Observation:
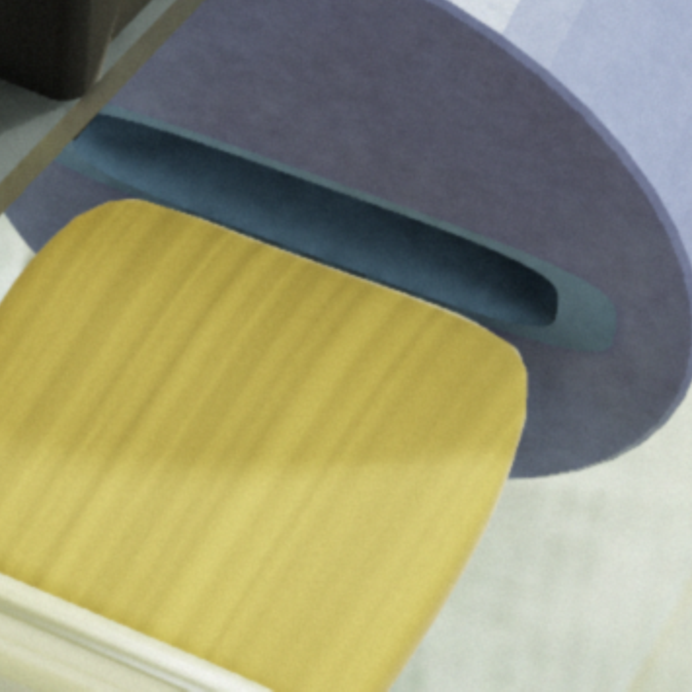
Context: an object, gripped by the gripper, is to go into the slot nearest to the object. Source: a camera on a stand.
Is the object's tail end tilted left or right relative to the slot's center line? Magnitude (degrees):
Left, 3°
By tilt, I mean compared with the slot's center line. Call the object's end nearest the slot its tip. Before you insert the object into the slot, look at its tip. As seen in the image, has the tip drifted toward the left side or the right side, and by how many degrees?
The right side, 3 degrees
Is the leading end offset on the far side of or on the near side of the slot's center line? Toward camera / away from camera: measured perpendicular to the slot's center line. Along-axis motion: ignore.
Far side
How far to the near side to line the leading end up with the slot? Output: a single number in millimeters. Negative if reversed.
2.6
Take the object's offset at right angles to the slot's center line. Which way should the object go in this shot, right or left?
It should go left.
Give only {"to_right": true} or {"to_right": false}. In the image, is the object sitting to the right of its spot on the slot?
{"to_right": true}
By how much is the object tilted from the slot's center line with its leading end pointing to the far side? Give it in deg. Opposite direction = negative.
7
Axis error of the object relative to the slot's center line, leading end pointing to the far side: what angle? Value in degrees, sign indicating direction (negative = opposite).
7
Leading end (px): [328, 269]
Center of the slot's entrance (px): [308, 218]
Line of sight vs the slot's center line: 56°
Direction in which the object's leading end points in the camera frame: [0.44, -0.62, 0.65]
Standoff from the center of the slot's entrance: 3.2 mm
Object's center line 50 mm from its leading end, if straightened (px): [136, 616]
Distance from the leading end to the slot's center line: 5.4 mm
